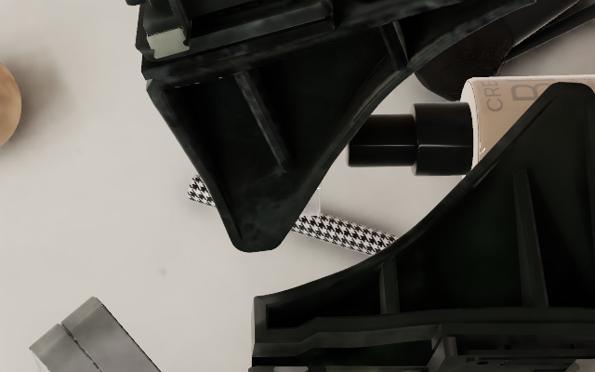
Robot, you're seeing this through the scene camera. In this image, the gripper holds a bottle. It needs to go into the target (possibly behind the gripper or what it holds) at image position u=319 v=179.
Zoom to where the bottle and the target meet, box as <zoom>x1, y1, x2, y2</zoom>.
<zoom>270, 0, 580, 310</zoom>
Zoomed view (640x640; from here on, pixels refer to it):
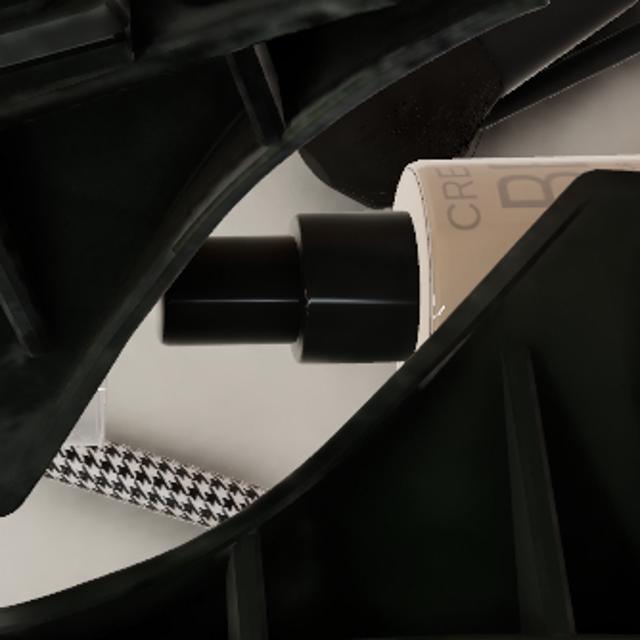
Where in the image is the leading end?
(156, 292)
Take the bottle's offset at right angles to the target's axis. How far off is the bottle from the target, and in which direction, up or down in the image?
11 mm up
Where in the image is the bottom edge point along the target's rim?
(101, 445)
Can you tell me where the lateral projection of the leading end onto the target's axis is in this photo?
(161, 370)
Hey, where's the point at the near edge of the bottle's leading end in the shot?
(161, 291)
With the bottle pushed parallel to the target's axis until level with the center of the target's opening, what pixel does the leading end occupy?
(98, 292)
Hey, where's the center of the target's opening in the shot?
(102, 370)
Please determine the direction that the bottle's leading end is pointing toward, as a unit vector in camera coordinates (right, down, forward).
[-1.00, 0.03, -0.05]
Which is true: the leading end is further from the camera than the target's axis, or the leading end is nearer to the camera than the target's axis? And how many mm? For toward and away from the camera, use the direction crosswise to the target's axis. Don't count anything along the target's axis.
Hard to tell from this view: somewhere between 2 mm further and 23 mm further. A closer look or another angle would help.
